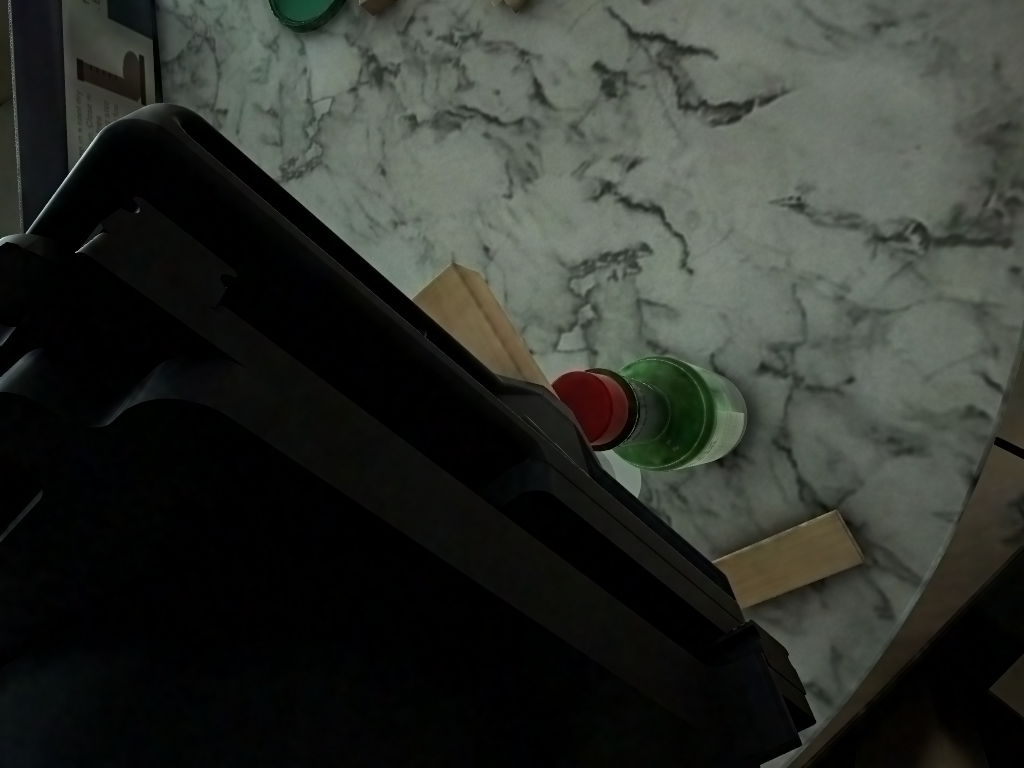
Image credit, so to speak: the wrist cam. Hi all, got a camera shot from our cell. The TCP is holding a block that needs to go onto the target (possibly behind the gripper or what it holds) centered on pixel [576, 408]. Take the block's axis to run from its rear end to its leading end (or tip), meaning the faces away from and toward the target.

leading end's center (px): (513, 406)
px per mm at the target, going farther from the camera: 3.1
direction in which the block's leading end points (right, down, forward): [0.45, 0.05, 0.89]
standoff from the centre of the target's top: 26.0 mm
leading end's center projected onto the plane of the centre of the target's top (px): (552, 408)
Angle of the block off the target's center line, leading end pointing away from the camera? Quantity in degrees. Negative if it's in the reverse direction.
+0.6
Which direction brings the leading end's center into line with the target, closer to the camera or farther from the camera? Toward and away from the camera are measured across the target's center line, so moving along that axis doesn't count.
closer
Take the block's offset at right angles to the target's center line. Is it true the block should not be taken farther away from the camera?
Yes
